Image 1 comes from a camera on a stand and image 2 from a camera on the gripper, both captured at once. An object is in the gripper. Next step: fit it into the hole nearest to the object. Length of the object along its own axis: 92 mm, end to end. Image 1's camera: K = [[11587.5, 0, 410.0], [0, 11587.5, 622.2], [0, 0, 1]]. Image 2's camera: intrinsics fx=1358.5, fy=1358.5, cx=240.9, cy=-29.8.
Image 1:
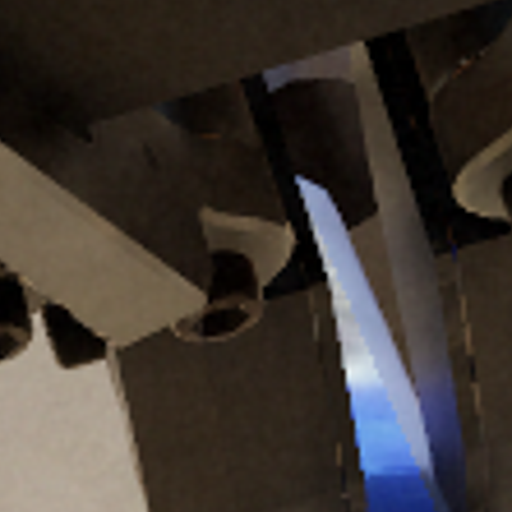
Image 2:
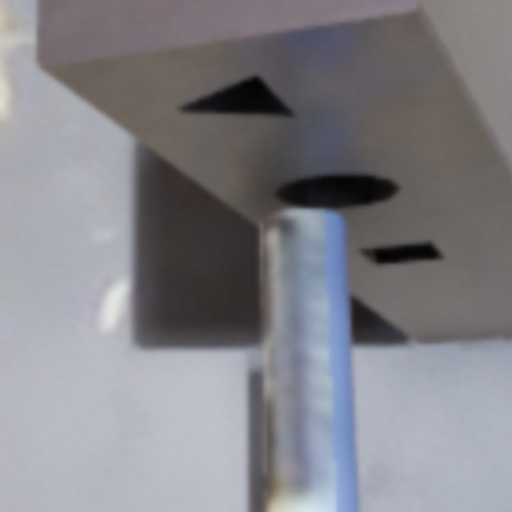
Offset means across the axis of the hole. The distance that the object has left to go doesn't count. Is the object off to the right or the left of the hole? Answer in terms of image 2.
It's off to the left.
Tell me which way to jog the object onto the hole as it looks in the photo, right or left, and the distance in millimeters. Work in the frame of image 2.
Right, 3.4 millimeters
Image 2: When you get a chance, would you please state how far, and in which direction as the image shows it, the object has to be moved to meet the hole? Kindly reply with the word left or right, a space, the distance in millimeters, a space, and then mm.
right 3.4 mm
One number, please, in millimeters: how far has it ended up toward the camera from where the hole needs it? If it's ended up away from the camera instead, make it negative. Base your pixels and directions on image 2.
-3.1 mm
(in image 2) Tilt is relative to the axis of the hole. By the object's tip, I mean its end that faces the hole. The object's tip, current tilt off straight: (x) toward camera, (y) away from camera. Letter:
y
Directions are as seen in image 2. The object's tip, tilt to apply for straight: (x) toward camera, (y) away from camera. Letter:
x
